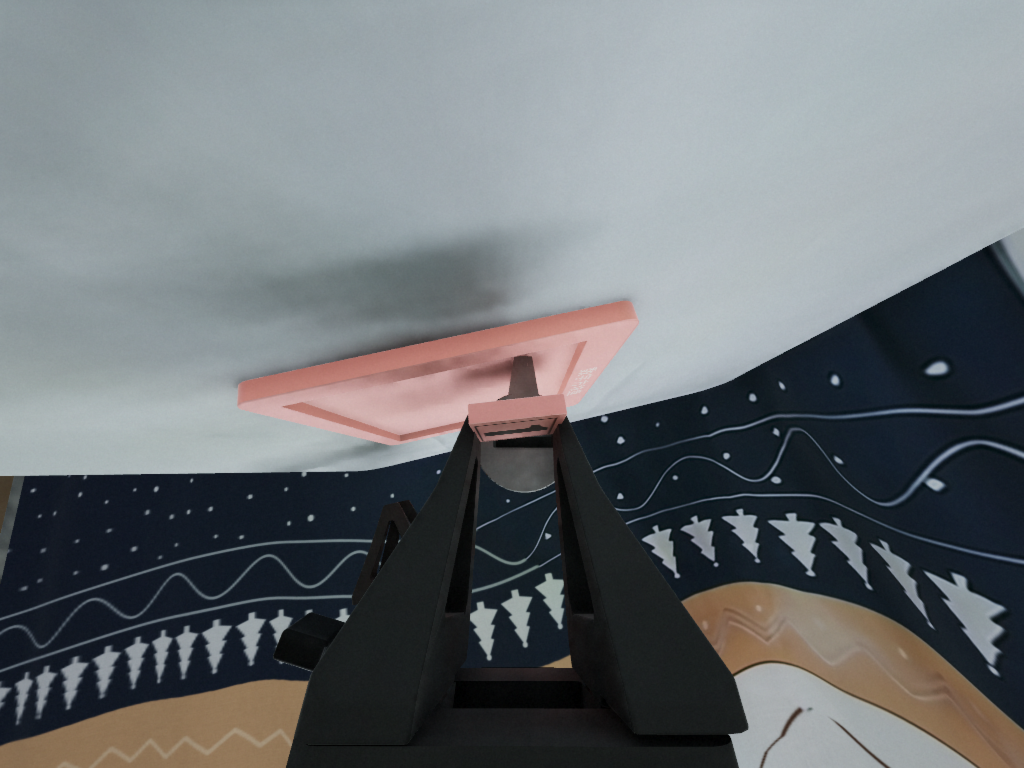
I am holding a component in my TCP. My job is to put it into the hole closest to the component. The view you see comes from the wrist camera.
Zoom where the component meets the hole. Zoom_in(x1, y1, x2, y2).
zoom_in(460, 350, 590, 480)
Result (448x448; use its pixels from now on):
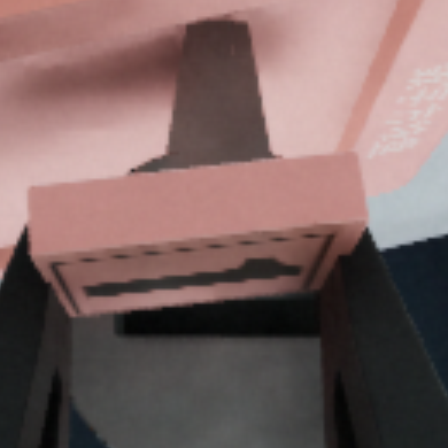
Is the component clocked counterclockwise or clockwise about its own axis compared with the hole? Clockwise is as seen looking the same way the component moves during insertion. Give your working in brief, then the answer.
Across its leading end, its midline runs from (64, 289) to (326, 260)
Matched to the hole, that would run from (64, 274) to (327, 274)
So it's rolled about 6° counterclockwise
Answer: counterclockwise
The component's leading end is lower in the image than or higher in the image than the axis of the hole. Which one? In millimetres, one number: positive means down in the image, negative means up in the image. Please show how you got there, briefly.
Leading end at (196, 274), hole at (220, 309)
Gap along the axis ≈ 37.9 mm
Pushed straight in, it lands at (199, 312)
Its miss has a component of 2.2 px down in the image
Scale that way ≈ 6.84 px/mm
Offset = 2.2 / 6.84 = 0.3 mm
Answer: 0.3
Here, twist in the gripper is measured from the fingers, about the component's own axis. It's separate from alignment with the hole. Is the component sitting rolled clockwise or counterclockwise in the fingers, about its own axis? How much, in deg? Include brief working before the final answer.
Across its leading end, its midline runs from (64, 289) to (326, 260)
Square in the fingers, that would run from (64, 275) to (327, 273)
So it's rolled about 6° counterclockwise
Answer: 6° counterclockwise
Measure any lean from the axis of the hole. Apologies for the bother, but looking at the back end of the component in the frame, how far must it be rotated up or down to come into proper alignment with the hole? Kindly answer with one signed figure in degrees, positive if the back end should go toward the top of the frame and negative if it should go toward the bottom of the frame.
-4°
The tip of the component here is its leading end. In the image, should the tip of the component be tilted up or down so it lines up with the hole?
up
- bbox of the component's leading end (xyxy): [62, 232, 330, 318]
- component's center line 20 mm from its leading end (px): (196, 231)
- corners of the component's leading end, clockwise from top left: (62, 260), (321, 232), (330, 288), (67, 318)
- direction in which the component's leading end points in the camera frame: [0.01, 0.35, 0.94]
